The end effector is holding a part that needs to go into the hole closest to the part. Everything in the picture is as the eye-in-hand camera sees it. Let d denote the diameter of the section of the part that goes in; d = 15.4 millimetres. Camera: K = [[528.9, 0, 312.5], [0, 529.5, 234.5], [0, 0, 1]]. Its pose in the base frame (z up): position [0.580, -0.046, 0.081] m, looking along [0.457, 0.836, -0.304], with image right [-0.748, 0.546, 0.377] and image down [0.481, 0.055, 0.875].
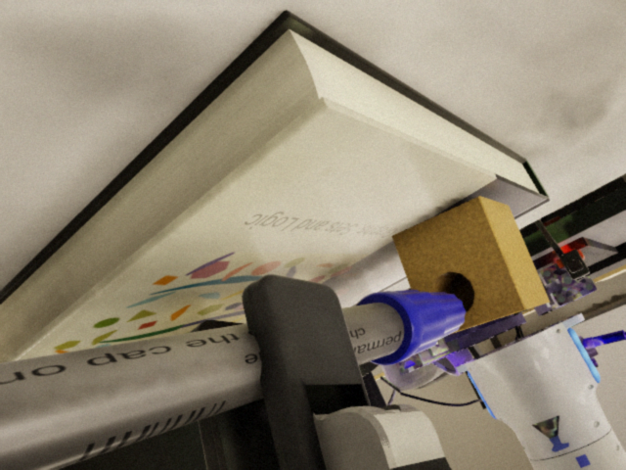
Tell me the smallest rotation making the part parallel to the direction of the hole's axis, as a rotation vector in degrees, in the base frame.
[1, 0, 0]
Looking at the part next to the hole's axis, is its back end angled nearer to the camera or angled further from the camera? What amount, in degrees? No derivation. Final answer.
0°
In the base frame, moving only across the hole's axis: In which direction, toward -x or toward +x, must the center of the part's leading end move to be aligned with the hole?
+x
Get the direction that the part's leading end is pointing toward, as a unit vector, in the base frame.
[-0.04, 1.00, -0.01]
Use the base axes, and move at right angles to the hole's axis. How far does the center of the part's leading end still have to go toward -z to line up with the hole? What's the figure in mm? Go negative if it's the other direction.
6.3
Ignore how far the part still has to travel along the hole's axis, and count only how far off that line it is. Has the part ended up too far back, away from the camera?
No
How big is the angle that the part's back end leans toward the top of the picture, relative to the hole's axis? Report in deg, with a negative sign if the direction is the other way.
-1
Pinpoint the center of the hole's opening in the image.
(452, 294)
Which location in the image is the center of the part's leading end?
(447, 311)
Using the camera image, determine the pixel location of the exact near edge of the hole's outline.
(474, 290)
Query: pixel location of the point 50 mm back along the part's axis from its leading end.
(380, 328)
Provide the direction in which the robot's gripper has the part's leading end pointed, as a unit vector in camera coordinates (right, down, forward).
[0.57, 0.03, 0.82]
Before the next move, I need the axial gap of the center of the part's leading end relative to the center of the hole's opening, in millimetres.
15.5 mm
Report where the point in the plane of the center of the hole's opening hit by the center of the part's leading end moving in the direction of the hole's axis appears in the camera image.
(463, 308)
